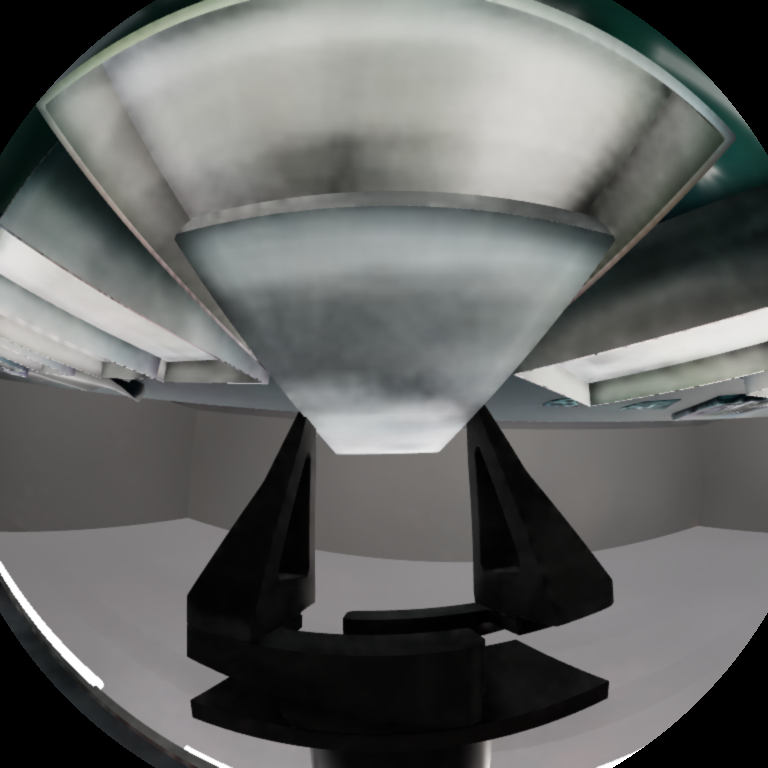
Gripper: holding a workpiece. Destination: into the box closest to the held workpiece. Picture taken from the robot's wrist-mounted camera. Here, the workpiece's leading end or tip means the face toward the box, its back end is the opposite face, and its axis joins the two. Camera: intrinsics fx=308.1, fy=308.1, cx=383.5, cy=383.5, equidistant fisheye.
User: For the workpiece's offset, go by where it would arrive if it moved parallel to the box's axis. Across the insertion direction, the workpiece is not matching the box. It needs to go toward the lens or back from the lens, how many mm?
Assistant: Toward the lens, 16 mm.
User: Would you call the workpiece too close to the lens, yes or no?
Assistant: No
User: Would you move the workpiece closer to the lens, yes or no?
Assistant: Yes
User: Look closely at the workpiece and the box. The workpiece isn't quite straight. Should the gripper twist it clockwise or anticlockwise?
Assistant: clockwise
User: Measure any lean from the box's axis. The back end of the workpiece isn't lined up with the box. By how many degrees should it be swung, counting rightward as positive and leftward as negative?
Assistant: -5°
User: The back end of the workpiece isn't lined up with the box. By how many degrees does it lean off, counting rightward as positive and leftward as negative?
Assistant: +5°
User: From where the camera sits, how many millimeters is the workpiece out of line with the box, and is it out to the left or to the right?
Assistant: 10 mm, to the right
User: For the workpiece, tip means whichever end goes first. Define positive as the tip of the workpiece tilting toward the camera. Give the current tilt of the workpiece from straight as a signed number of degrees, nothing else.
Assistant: -8
